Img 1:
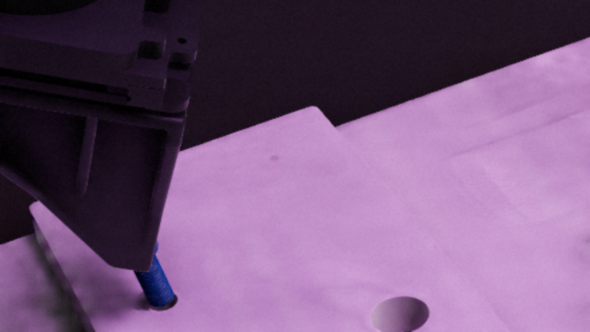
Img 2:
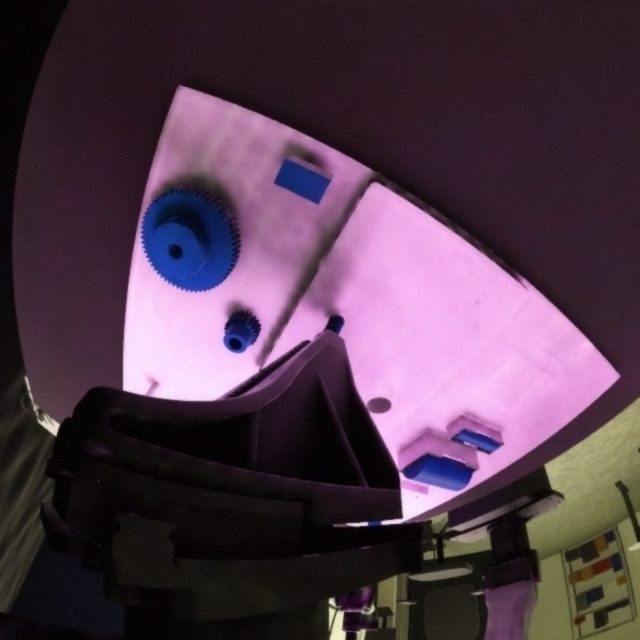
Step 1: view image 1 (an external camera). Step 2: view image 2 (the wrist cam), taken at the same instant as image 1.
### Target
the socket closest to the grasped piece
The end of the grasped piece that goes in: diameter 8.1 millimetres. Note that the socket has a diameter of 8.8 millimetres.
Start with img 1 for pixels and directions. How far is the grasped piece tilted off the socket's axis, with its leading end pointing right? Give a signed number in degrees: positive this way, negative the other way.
9.7

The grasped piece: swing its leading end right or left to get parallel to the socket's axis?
Left

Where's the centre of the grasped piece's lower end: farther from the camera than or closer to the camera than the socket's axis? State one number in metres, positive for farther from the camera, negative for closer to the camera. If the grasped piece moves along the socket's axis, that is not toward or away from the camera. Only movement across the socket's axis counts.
0.0002
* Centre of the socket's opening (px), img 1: (162,301)
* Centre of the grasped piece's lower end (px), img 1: (161,298)
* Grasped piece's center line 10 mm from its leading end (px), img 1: (150,275)
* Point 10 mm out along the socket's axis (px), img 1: (156,275)
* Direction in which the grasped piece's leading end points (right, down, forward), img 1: [0.29, 0.74, 0.61]
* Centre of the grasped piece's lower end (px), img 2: (336,322)
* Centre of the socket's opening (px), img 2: (336,321)
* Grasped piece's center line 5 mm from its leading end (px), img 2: (334,326)
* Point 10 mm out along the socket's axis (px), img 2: (335,332)
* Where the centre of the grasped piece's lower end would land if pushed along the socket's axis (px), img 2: (336,321)
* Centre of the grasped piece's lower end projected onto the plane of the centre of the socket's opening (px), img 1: (162,300)
